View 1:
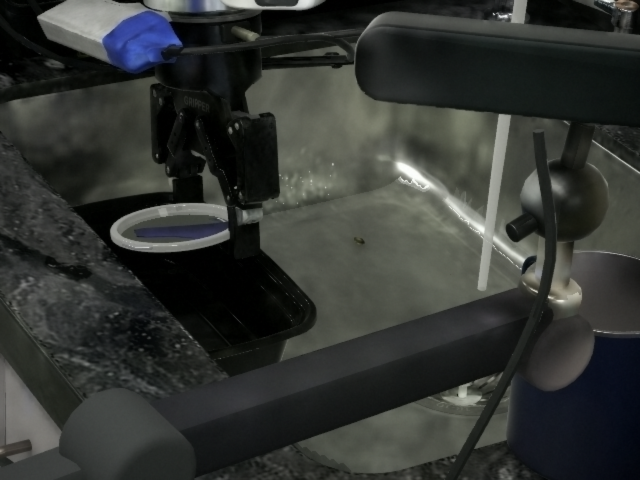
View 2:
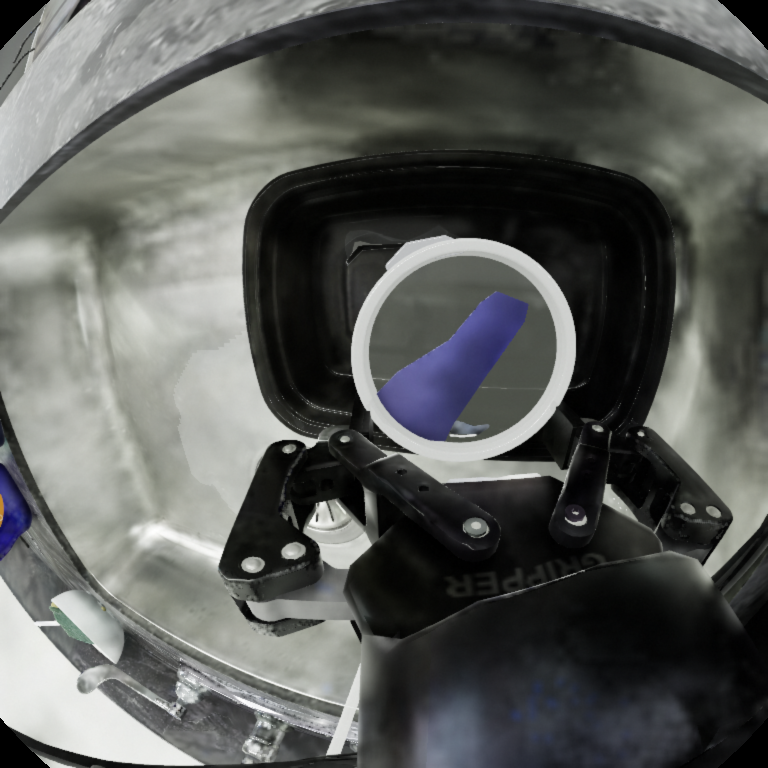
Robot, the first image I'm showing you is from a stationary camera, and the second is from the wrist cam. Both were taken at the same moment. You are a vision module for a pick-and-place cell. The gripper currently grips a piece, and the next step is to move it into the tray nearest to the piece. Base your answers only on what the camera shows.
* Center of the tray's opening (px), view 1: (164,269)
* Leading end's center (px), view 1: (180,232)
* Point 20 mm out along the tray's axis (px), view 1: (165,244)
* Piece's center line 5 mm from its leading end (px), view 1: (179,226)
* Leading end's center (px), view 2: (463,358)
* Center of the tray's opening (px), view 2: (454,315)
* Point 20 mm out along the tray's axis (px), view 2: (452,323)
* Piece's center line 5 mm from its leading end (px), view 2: (465,362)
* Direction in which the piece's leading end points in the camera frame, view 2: [0.02, -0.34, 0.94]
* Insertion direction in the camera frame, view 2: [0.23, -0.36, 0.90]
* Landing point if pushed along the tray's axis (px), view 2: (464,344)
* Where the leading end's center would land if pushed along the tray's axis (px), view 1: (178,262)

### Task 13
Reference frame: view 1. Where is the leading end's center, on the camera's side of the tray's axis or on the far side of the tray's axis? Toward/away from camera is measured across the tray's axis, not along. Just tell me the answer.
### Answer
Far side

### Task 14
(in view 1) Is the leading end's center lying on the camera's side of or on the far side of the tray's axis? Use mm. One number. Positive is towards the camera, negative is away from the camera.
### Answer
-10.7

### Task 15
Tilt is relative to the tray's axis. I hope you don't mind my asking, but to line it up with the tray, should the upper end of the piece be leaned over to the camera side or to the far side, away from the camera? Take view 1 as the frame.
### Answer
Camera side

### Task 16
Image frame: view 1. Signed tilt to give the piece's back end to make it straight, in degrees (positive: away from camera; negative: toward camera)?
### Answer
-10°

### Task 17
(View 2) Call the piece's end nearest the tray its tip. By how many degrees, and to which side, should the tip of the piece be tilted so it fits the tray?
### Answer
12° to the right

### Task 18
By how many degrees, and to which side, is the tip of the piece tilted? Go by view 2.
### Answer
12° to the left
